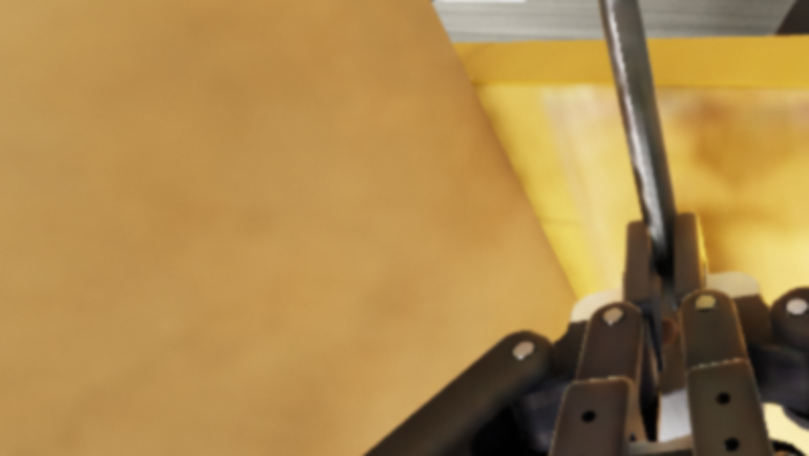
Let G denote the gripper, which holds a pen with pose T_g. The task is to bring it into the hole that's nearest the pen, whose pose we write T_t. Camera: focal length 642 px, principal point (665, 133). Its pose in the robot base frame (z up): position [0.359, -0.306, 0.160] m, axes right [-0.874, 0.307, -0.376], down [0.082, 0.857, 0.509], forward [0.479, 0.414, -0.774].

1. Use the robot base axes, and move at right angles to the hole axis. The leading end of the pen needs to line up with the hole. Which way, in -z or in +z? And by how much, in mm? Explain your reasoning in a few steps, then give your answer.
Move right ≈ -8.3 mm, along [-0.78, 0.00, -0.62]
Move away from the camera ≈ 4.9 mm, along [0.62, 0.00, -0.78]
z: -8.3 × -0.62 + 4.9 × -0.78 = 1.3 mm
=> +z, 1.3 mm
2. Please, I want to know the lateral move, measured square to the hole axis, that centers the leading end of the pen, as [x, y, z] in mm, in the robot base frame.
[9.5, 0.0, 1.3]
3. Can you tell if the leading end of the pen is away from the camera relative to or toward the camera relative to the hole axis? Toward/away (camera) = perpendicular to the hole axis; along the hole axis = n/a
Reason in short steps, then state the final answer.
Leading end at (677, 303), hole at (658, 333)
Gap along the axis ≈ 11.3 mm
Pushed straight in, it lands at (688, 332)
Its miss has a component of 11.3 px toward the camera
Scale that way ≈ 2.3 px/mm
Offset = 11.3 / 2.3 = 4.9 mm
=> toward
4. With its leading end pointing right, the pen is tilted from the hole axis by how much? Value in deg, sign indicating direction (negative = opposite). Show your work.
Leading end at (677, 303)
50 mm back along its center line: (645, 142)
If it were straight, that would be at (618, 156)
The difference has a component of 31.7 px right
At about 3.89 px/mm, that's 31.7 / 3.89 = 8.1 mm
Its rear end leans asin(8.1 / 50) = 9° that way, so its leading end points left
=> -9
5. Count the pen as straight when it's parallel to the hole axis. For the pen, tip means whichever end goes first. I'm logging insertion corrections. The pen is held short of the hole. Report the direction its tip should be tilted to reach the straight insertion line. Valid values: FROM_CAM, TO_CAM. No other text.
FROM_CAM
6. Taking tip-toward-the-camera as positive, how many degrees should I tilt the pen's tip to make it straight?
-4 degrees
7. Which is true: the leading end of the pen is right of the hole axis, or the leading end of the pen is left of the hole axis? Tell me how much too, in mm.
right, 8.3 mm
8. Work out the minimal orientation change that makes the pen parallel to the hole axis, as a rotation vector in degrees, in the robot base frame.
[-9, 0, 5]
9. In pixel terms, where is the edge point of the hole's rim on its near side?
(663, 345)
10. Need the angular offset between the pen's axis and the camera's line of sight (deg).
56 degrees
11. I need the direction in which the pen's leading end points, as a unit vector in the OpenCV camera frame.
[0.17, 0.93, 0.33]
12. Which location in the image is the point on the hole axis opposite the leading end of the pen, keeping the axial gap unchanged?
(646, 305)
